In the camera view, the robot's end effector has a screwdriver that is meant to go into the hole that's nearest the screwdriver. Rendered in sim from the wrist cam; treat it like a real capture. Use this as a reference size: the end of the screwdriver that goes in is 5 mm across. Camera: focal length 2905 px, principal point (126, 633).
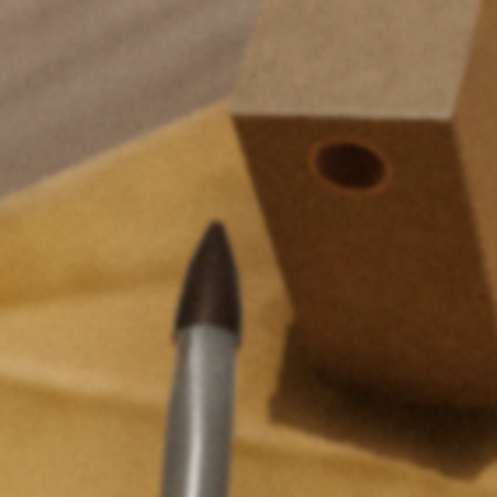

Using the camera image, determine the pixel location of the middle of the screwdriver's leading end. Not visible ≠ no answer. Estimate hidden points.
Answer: (216, 225)
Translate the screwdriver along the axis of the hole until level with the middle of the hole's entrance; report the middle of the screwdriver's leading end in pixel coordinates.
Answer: (245, 128)
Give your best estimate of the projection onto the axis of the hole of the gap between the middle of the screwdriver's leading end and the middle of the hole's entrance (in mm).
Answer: 9.6 mm
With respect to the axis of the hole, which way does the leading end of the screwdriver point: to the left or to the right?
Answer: left
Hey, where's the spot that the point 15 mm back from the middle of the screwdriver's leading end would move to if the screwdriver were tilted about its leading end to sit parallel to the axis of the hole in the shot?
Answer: (168, 386)
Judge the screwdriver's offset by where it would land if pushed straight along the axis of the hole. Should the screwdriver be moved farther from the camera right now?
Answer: Yes
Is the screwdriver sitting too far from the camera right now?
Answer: No
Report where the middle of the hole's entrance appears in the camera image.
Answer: (350, 166)
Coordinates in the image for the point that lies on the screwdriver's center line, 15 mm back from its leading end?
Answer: (201, 400)
